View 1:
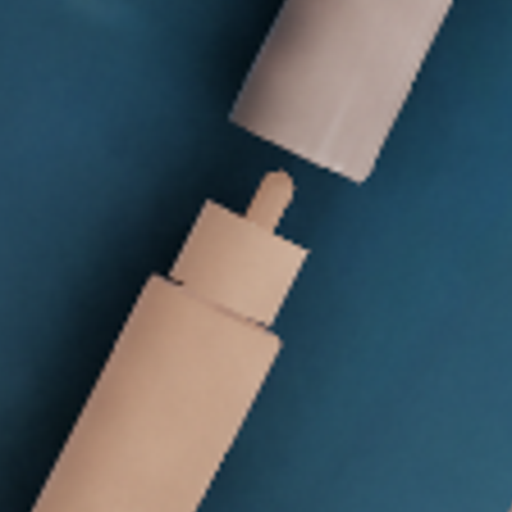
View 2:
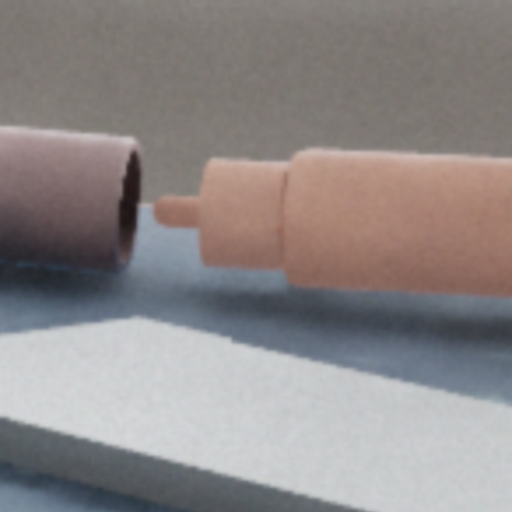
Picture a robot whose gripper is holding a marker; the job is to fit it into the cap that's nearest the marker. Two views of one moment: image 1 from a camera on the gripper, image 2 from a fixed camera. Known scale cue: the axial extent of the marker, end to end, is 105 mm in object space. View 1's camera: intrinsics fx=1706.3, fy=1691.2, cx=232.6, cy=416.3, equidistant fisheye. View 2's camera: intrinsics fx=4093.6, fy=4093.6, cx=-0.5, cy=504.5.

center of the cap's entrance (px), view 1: (295, 150)
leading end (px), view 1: (284, 173)
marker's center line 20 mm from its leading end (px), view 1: (172, 392)
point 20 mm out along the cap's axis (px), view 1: (189, 371)
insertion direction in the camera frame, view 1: [0.42, -0.89, -0.18]
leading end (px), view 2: (152, 210)
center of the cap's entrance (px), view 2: (129, 206)
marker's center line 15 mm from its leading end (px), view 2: (330, 219)
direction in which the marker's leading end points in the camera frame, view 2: [-0.97, -0.07, 0.25]
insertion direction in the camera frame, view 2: [-0.98, -0.11, 0.18]
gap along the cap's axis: 2.0 mm
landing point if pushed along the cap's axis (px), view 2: (129, 208)
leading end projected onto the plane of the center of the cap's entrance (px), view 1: (295, 150)
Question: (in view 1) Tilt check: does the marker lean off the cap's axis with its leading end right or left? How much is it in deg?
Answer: 2° right
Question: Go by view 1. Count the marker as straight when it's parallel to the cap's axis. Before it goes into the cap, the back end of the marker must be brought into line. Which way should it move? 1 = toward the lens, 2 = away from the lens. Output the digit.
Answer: 2
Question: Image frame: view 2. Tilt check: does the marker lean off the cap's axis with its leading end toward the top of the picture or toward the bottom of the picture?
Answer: down
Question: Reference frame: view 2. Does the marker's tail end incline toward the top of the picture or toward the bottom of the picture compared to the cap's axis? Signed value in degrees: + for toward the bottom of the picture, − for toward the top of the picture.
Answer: -3
